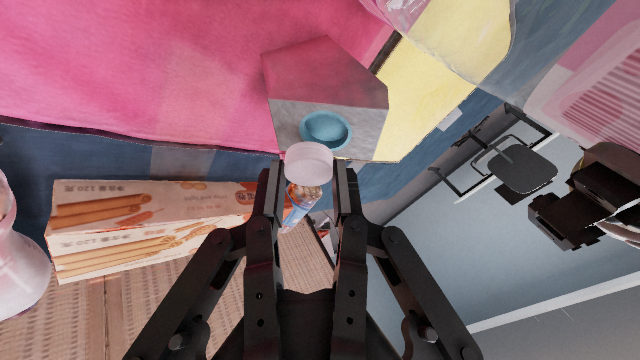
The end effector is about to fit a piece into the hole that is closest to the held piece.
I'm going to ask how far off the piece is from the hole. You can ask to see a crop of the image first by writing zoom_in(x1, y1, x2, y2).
zoom_in(250, 90, 380, 220)
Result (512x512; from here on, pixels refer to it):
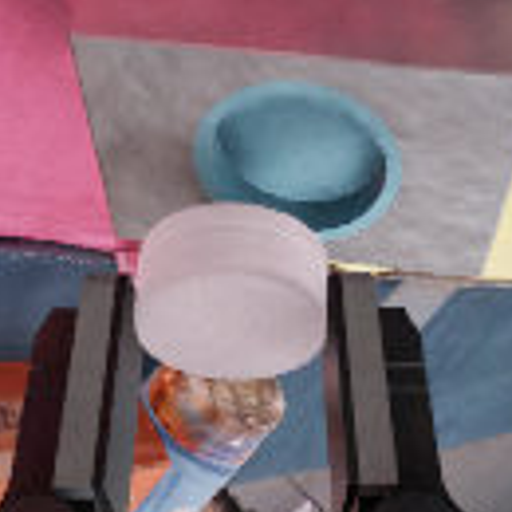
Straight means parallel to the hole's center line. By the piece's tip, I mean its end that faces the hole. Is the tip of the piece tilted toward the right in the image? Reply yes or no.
no
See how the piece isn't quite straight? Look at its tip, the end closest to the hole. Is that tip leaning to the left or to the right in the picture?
Left
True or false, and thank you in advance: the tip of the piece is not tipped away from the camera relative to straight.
True
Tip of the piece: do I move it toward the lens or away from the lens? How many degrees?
Away from the lens, 3°
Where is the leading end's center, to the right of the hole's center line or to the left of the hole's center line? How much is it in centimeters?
Left, 0.74 cm
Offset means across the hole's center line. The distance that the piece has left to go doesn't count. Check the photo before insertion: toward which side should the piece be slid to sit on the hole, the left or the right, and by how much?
The right, 7.4 mm
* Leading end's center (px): (234, 263)
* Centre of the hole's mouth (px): (295, 169)
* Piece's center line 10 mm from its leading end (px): (231, 311)
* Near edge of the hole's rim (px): (313, 97)
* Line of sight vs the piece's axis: 54°
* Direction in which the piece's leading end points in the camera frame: [0.01, -0.87, 0.50]
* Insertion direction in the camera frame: [0.14, -0.82, 0.56]
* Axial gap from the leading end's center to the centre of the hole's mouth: 2.33 cm
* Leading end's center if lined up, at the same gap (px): (278, 262)
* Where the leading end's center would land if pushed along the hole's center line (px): (255, 171)
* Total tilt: 9°
